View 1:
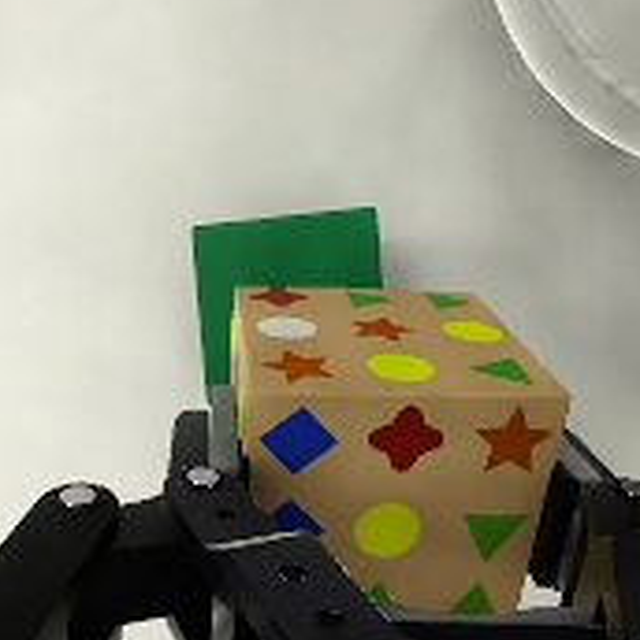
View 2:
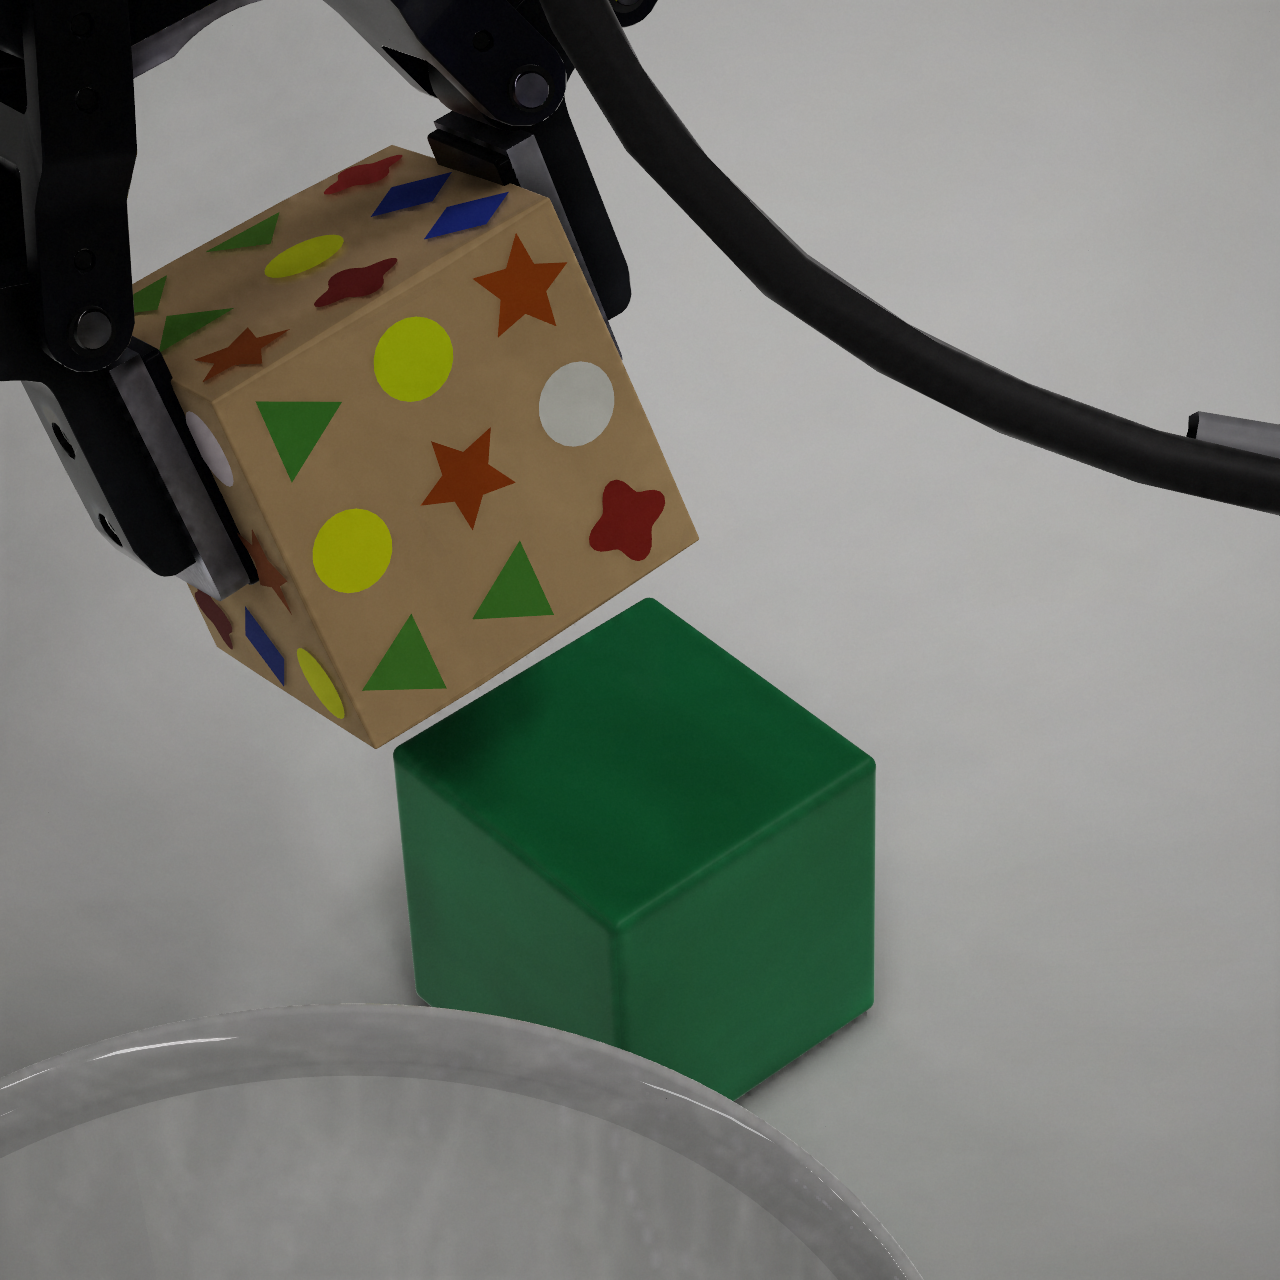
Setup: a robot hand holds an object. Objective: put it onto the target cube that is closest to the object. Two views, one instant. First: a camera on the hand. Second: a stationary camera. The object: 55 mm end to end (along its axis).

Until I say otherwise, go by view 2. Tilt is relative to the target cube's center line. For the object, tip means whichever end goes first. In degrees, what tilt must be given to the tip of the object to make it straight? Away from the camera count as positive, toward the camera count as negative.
+15.5°
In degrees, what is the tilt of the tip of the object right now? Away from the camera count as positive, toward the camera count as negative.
-15.5°
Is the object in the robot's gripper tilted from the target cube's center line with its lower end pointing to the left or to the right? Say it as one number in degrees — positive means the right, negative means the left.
18.4
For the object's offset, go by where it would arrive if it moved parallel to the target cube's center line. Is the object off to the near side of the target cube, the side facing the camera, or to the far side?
far
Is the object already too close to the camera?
No
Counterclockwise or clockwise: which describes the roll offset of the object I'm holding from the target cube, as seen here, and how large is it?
Clockwise, 8.5°.
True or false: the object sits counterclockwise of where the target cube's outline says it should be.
False.
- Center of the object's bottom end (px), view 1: (343, 393)
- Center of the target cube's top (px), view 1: (290, 308)
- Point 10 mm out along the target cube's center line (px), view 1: (288, 306)
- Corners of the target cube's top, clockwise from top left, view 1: (189, 224), (378, 203), (392, 393), (206, 408)
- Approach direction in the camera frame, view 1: [0.12, -0.08, 0.99]
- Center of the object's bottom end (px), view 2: (458, 606)
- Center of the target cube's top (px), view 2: (632, 752)
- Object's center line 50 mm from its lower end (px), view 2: (316, 293)
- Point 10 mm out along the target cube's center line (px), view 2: (630, 699)
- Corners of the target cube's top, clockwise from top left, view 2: (385, 747), (649, 588), (882, 757), (614, 930)
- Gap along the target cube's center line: 19.7 mm
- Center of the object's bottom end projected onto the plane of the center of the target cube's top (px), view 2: (467, 711)
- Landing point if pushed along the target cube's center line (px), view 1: (341, 389)
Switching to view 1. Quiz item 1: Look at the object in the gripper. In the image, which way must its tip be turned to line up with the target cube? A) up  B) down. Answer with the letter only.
B
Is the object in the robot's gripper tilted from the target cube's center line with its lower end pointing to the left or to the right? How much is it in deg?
Left, 7.4°
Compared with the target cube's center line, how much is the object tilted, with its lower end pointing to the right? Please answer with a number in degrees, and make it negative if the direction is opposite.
-7.4
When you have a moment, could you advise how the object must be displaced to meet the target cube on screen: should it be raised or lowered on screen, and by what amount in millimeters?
Raised, 21.2 mm
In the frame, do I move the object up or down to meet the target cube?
up
